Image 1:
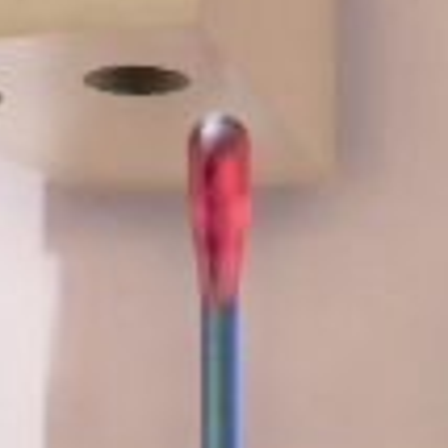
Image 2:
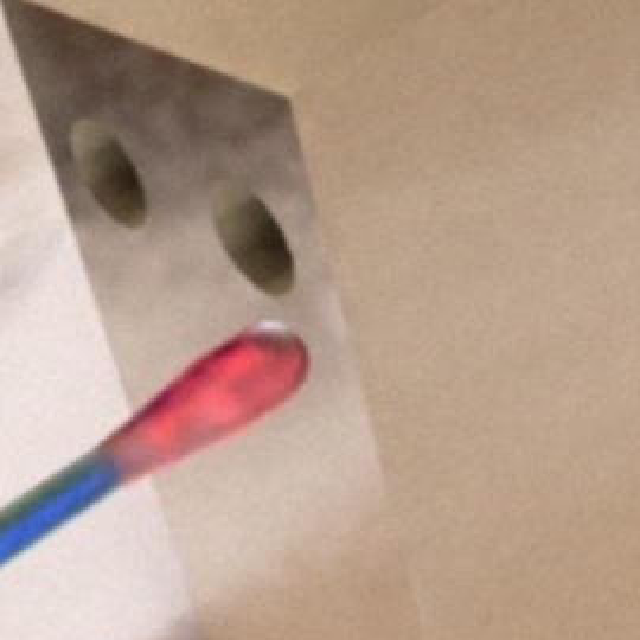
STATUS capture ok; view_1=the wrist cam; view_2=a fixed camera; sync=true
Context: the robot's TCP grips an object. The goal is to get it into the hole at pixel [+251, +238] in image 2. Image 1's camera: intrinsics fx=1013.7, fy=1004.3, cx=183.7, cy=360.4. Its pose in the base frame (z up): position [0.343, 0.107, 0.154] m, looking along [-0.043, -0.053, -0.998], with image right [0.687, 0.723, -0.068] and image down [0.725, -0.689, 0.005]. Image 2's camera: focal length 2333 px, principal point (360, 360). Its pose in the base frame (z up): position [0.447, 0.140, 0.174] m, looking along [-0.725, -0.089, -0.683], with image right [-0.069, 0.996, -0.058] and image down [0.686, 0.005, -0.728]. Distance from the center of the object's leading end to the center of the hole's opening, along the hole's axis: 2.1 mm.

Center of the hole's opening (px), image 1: (136, 81)
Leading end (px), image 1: (218, 114)
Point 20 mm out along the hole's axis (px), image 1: (135, 302)
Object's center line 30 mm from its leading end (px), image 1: (219, 433)
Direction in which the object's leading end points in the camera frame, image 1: [0.00, -1.00, 0.00]
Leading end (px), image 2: (299, 342)
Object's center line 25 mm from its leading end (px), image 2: (22, 523)
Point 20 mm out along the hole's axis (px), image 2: (32, 372)
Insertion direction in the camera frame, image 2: [0.74, -0.49, 0.46]
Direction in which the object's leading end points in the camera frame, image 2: [0.74, -0.49, 0.47]
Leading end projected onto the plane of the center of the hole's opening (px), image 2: (321, 328)
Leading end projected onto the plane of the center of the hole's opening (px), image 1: (219, 92)
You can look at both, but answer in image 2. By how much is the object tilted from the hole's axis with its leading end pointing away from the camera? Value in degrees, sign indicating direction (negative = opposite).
0
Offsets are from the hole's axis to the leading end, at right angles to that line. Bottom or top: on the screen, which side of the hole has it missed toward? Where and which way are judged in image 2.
bottom
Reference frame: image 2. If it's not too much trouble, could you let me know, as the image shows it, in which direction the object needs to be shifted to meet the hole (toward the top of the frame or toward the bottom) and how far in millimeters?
Toward the top of the frame, 8.3 mm
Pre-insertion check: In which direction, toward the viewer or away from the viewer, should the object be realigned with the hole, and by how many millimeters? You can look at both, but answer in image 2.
Away from the viewer, 1.7 mm
